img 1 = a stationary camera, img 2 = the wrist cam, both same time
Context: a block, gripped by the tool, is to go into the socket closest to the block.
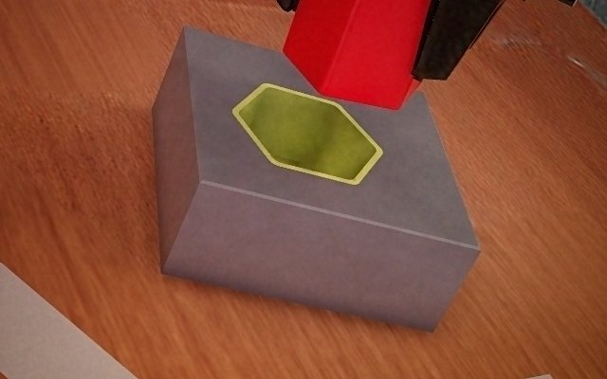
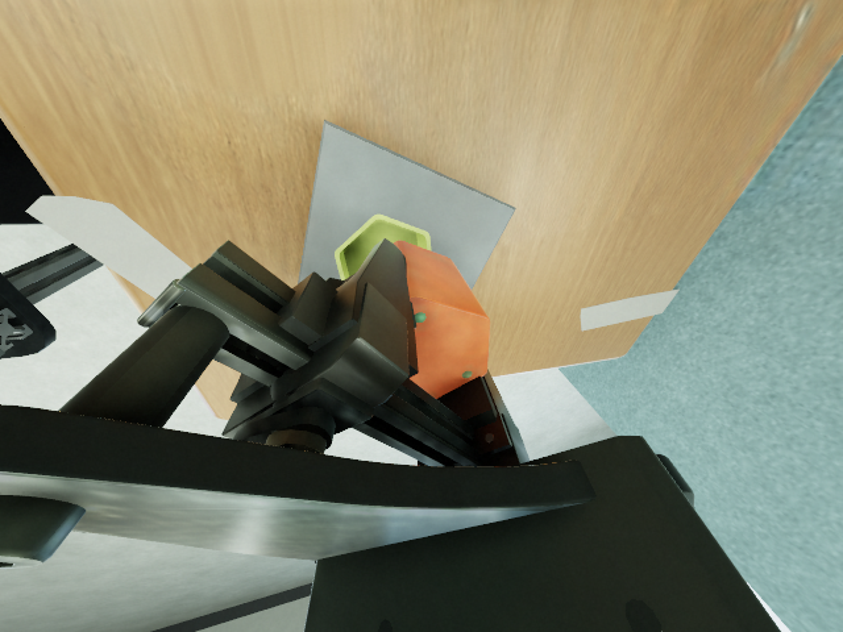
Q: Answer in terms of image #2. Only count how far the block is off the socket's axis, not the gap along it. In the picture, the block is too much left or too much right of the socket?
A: Too much right
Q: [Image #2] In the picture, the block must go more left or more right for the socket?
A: More left
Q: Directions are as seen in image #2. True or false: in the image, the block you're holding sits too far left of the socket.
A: False
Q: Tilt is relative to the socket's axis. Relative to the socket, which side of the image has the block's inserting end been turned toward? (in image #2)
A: Right
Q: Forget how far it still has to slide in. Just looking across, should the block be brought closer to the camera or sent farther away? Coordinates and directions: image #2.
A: closer
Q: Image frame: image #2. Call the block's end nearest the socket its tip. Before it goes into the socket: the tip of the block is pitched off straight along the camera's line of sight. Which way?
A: Away from the lens
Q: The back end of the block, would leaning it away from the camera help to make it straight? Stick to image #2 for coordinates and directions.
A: Yes
